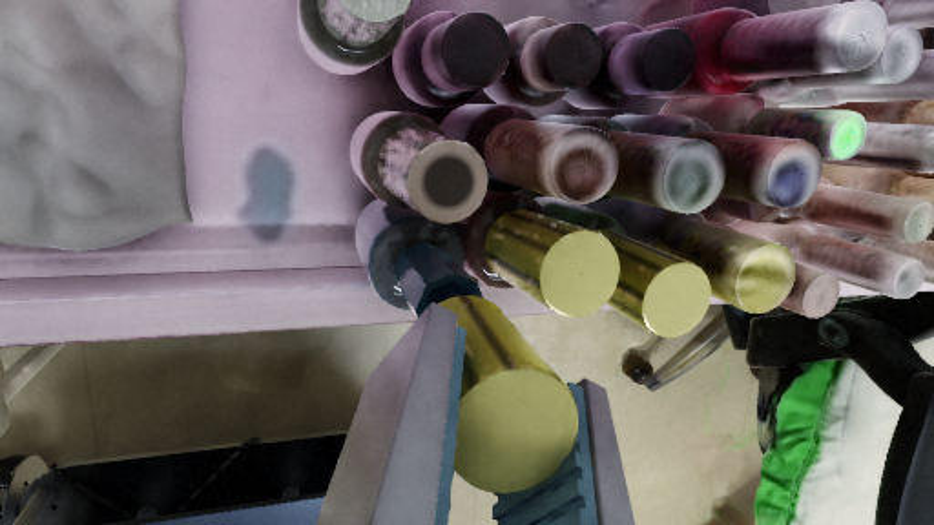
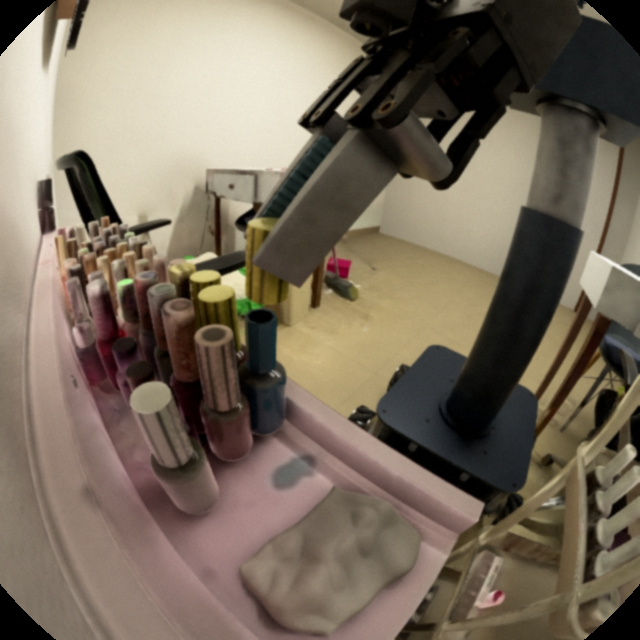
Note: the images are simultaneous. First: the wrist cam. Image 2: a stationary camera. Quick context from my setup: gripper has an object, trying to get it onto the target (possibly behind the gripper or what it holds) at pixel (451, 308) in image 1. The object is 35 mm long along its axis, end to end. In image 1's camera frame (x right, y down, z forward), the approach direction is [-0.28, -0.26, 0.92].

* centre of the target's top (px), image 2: [260, 316]
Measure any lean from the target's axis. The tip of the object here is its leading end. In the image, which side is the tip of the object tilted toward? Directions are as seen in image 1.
Right
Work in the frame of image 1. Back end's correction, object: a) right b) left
a
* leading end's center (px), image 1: [463, 343]
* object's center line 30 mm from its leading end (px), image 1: [504, 416]
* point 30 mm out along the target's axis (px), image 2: [261, 258]
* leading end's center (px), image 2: [266, 293]
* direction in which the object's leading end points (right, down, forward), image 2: [-0.14, 0.82, 0.56]
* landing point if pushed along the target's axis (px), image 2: [266, 314]
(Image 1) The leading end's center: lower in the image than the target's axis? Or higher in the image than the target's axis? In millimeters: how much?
lower, 3.4 mm
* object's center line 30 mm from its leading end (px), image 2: [270, 234]
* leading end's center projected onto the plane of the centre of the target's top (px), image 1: [449, 323]
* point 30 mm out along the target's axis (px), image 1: [495, 367]
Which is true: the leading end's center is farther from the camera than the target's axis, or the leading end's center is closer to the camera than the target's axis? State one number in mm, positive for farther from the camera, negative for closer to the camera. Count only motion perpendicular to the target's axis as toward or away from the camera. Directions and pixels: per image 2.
+1.9
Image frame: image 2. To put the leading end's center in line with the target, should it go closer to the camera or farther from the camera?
closer
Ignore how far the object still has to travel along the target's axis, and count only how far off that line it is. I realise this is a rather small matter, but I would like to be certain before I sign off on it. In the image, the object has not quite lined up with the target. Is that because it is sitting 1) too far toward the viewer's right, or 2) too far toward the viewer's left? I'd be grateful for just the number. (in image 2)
1
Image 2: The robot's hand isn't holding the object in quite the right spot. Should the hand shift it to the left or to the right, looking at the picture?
It should shift it to the left.
